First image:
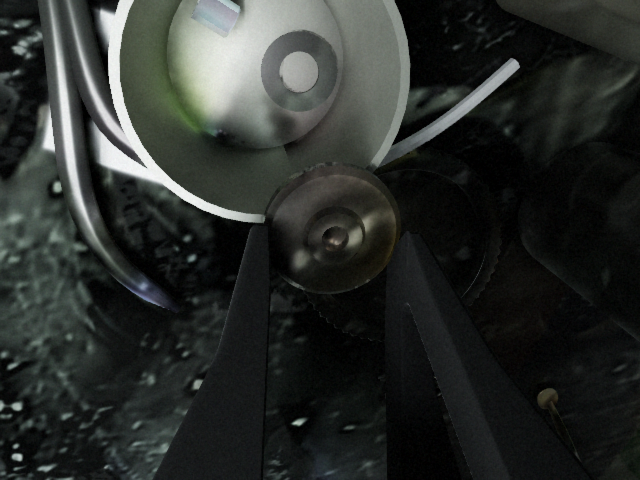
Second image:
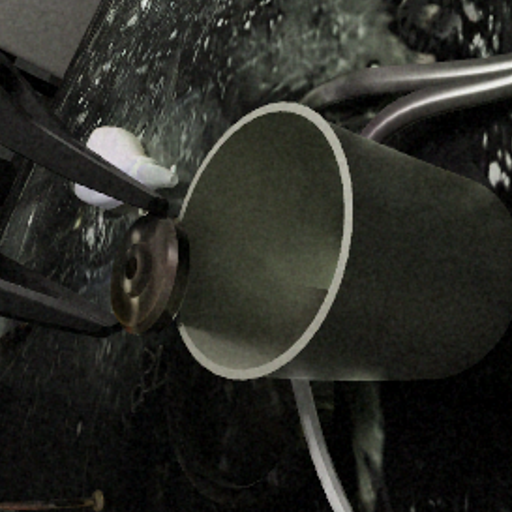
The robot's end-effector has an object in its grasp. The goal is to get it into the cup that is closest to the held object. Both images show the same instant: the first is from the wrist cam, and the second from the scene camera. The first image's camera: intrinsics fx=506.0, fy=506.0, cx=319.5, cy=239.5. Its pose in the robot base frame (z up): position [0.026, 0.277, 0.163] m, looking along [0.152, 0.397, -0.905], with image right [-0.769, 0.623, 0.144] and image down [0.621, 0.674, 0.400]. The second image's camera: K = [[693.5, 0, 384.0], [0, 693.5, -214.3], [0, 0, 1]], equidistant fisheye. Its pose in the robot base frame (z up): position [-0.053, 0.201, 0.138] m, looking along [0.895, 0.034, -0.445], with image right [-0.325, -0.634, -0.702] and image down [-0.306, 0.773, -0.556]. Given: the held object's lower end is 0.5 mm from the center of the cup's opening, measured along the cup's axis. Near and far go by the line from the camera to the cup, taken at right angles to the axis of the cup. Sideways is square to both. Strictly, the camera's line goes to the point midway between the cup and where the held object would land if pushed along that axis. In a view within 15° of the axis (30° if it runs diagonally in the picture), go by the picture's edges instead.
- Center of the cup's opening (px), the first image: (265, 84)
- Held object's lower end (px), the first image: (330, 226)
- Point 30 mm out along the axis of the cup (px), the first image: (275, 109)
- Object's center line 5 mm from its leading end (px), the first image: (333, 235)
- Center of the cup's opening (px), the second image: (248, 237)
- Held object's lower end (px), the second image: (158, 275)
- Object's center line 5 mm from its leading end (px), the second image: (139, 270)
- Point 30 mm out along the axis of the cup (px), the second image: (112, 193)
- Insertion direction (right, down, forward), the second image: [0.70, 0.56, 0.45]
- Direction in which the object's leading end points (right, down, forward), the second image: [0.71, 0.55, 0.44]
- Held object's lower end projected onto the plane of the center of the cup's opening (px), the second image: (160, 276)
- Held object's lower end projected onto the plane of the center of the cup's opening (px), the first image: (329, 225)
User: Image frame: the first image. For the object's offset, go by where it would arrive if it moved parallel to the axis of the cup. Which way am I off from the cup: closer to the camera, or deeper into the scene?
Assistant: Deeper into the scene.
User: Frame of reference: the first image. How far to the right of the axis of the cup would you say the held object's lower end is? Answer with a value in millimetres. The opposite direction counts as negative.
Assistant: +0.9
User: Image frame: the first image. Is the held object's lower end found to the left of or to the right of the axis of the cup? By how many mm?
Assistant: 0.9 mm right
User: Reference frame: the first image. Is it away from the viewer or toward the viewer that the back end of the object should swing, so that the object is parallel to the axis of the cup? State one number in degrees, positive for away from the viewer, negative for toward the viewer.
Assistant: -1
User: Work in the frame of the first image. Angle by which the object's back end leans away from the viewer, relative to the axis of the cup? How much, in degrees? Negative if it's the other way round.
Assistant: +1
